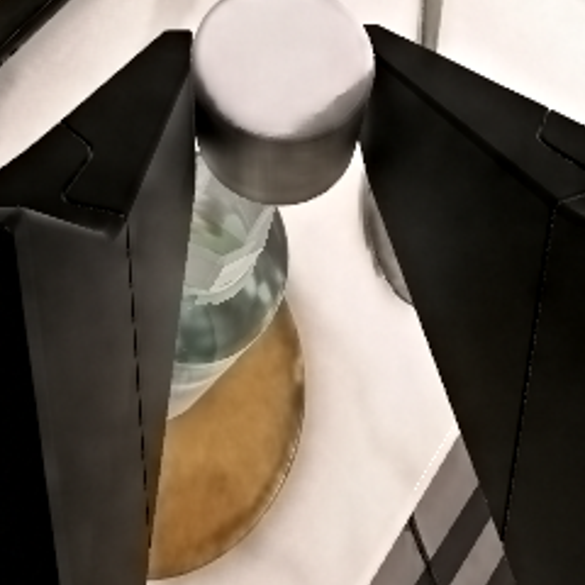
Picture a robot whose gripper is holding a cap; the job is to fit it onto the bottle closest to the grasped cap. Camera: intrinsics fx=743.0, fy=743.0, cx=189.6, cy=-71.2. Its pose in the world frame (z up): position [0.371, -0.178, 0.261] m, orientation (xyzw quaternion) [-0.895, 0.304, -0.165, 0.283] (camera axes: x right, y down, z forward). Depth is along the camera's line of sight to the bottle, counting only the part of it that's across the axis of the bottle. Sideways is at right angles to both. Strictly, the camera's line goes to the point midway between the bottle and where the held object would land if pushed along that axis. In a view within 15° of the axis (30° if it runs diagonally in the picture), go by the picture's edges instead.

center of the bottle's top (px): (220, 205)
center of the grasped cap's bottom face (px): (275, 126)
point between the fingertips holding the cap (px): (257, 63)
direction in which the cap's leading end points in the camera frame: [0.05, 0.63, 0.77]
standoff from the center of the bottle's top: 19 mm
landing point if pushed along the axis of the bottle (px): (250, 172)
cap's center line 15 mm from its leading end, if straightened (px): (300, 79)

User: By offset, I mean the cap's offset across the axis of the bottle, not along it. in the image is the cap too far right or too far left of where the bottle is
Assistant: too far right

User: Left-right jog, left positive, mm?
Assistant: 2 mm

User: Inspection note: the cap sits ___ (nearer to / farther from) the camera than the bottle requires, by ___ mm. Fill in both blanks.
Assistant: Farther from, 7 mm

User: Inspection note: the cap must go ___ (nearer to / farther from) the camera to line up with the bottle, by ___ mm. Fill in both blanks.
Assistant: Nearer to, 7 mm

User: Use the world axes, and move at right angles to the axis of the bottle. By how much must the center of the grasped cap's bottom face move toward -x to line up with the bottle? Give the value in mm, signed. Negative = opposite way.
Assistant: 7

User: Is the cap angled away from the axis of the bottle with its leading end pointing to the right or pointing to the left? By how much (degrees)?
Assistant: 9 degrees right

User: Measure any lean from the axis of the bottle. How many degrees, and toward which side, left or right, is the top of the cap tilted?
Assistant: 9 degrees, left

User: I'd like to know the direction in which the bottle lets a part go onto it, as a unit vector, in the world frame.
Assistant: [0.00, 0.00, -1.00]

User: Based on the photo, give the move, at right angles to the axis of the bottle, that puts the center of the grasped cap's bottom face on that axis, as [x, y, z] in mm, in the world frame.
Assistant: [-7.4, -0.9, 0.0]

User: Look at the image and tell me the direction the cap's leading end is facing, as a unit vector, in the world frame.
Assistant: [0.11, -0.13, -0.99]
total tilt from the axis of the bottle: 10 degrees
